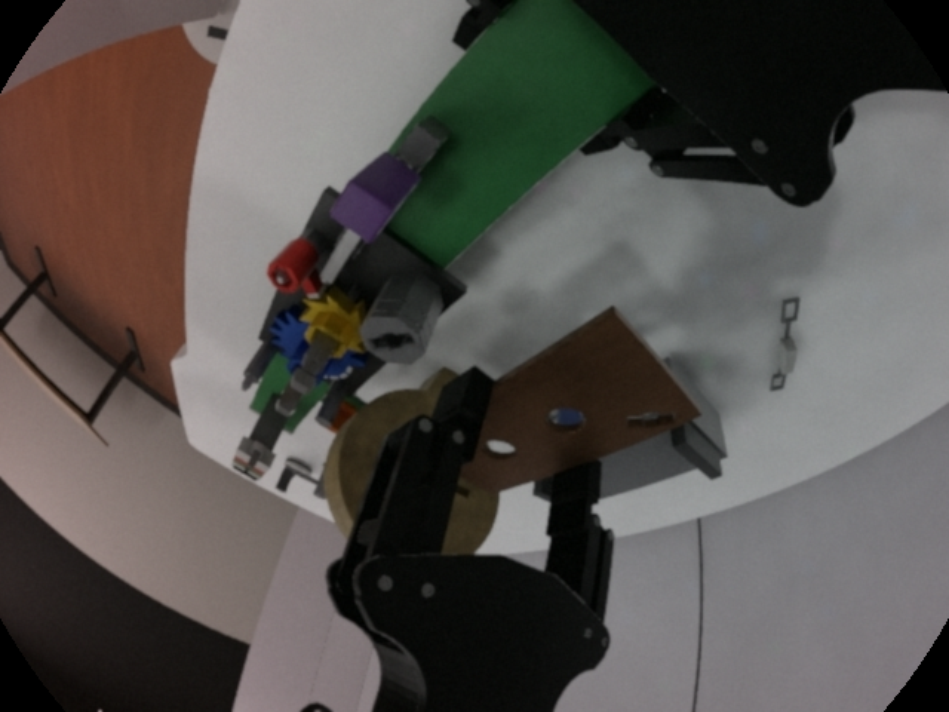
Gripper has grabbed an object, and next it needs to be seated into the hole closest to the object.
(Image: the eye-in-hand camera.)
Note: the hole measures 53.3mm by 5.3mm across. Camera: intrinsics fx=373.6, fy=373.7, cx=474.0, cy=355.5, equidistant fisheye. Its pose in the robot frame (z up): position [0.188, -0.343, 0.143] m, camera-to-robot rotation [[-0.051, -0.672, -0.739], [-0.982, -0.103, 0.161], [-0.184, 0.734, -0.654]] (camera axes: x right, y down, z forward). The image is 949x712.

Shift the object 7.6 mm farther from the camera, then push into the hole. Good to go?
Not yet. Turn the object 4° counterclockwise, as seen from its rear end. Then make that move, and slide it straight in.

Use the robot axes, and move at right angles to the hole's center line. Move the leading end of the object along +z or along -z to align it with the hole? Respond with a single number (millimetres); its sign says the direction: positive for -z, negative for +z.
4.7

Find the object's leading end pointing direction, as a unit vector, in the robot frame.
[-0.74, 0.67, 0.03]

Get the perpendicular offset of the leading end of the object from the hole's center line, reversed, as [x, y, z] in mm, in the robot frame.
[-4.0, -4.5, -4.7]

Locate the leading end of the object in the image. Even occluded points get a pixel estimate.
(450, 467)

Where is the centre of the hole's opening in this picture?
(429, 476)

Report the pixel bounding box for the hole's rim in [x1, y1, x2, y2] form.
[384, 449, 470, 498]

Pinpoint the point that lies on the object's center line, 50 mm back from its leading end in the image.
(531, 432)

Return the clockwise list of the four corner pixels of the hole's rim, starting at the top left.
(387, 449), (470, 489), (468, 498), (384, 459)

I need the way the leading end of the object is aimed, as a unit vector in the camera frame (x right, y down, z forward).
[-0.62, 0.45, 0.64]

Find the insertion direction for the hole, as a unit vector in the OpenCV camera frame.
[-0.61, 0.43, 0.66]

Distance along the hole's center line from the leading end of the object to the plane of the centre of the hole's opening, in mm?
29.4 mm

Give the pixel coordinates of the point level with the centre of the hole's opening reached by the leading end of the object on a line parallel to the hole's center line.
(417, 479)

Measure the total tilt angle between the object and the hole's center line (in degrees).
2°
